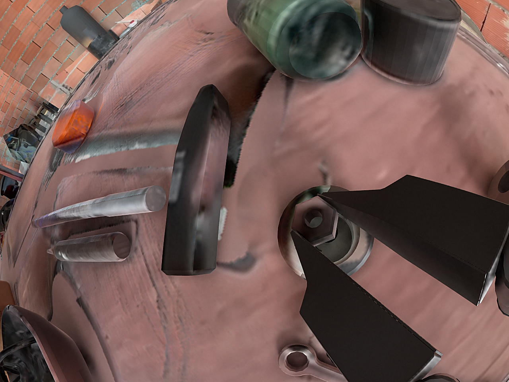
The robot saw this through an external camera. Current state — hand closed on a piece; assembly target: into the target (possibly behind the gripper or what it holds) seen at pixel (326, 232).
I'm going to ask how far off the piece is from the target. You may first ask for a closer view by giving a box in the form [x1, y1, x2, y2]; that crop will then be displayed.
[270, 150, 400, 280]
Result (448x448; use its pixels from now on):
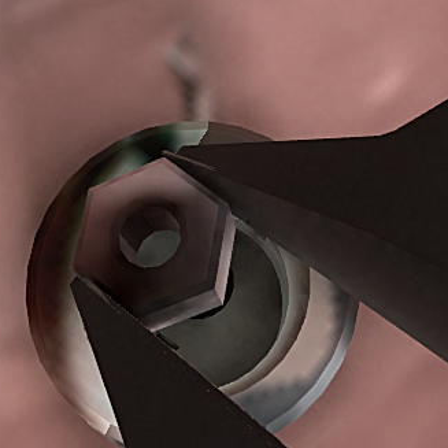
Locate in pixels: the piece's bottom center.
(165, 259)
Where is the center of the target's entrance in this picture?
(193, 283)
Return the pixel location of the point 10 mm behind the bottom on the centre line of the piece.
(148, 234)
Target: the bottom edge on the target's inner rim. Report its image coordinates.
(198, 400)
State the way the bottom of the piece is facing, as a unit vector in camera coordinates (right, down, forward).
[0.43, 0.37, 0.83]
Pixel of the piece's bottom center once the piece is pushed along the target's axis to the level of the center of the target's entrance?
(167, 263)
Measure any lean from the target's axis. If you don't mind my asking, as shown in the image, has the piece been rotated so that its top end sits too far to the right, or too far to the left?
Its top end sits 7° too far to the left.
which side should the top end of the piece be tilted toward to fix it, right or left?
right
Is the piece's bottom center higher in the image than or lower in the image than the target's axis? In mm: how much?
2 mm higher
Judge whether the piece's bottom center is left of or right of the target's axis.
Left
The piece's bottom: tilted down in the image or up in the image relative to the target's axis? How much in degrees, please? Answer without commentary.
6° down
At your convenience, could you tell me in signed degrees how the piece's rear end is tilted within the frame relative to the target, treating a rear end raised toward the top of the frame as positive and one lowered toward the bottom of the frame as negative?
+6°
